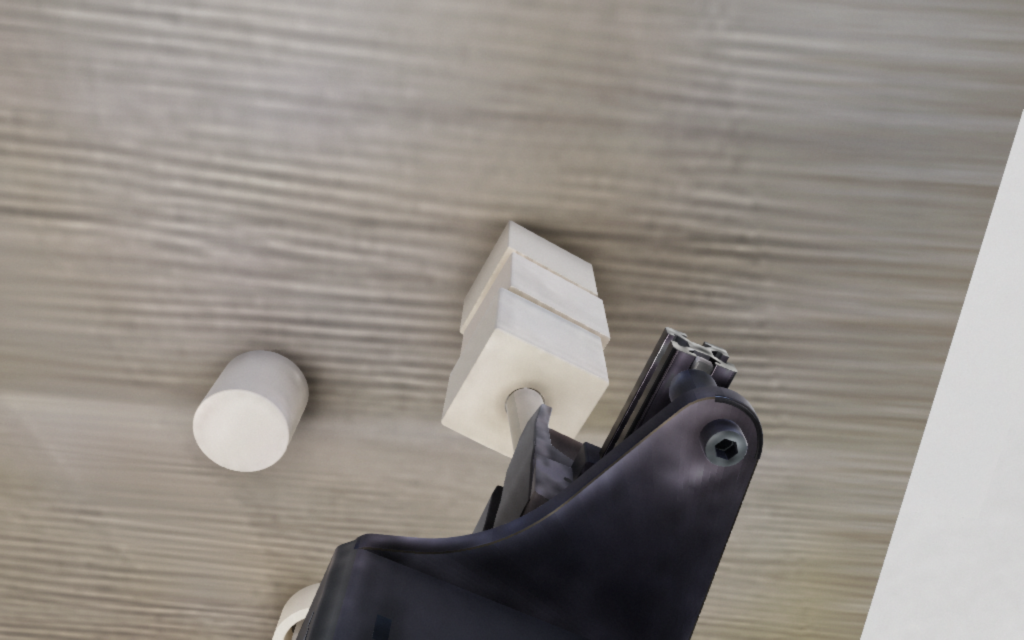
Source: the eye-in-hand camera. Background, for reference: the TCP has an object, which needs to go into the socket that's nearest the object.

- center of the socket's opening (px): [525, 405]
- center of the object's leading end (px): [524, 404]
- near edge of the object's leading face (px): [524, 387]
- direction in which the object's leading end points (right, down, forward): [-0.08, -0.35, 0.93]
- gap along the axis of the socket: 4.3 mm
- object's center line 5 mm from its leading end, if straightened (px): [524, 414]
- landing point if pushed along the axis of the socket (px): [524, 396]
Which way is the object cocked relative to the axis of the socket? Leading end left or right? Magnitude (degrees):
left, 5°
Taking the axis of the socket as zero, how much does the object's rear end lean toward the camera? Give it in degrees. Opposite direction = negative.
1
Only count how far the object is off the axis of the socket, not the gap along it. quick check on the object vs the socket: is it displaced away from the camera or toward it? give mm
toward the camera, 2.5 mm
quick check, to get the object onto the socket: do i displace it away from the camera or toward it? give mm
away from the camera, 2.5 mm
